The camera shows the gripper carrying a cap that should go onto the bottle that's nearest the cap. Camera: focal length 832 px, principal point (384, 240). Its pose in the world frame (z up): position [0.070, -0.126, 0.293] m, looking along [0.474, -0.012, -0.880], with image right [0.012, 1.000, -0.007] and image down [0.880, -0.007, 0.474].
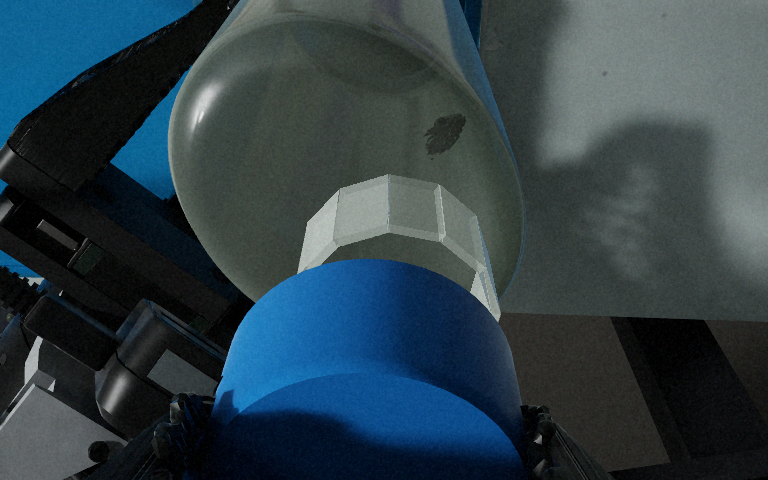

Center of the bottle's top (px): (394, 318)
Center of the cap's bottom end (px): (370, 384)
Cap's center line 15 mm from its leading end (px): (366, 464)
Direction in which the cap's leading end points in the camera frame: [0.02, -0.47, 0.88]
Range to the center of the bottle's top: 12.8 cm
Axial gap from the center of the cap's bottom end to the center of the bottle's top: 18.9 mm
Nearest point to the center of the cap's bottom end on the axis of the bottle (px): (394, 397)
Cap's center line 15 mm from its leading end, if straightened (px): (367, 465)
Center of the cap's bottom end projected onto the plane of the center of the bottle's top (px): (373, 306)
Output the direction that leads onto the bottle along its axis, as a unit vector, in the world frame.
[0.00, 0.00, -1.00]
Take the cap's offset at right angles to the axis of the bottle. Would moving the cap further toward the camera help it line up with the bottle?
No
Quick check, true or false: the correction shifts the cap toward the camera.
False
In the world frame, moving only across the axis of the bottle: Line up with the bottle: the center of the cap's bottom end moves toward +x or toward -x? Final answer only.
+x
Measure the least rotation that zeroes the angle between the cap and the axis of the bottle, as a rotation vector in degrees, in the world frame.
[0, 0, 0]
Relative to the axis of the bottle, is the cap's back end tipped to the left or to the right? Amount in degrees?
0°
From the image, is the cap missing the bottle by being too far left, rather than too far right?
Yes
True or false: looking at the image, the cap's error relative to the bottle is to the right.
False
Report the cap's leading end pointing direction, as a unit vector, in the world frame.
[0.01, 0.01, -1.00]
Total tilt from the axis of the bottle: 1°
